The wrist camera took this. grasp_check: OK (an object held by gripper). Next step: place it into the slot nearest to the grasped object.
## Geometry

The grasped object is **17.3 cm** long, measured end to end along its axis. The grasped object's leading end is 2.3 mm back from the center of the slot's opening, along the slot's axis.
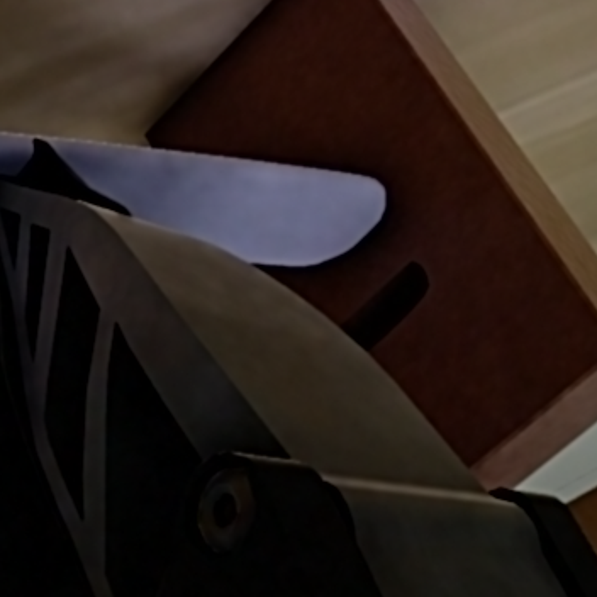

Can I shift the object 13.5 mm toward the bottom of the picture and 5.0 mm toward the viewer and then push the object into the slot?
Not yet. Swing the object's tail end 5 degrees toward the top of the picture and 4 degrees away from the viewer, pivoting on its leading end. Then make that move, and push it straight in.
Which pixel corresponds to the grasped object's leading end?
(362, 230)
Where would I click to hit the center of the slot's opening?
(374, 320)
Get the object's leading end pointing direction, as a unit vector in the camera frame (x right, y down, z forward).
[0.48, 0.08, 0.87]
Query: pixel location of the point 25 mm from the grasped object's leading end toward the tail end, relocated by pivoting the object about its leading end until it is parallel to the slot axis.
(263, 199)
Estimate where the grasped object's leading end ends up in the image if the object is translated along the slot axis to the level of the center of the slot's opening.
(371, 233)
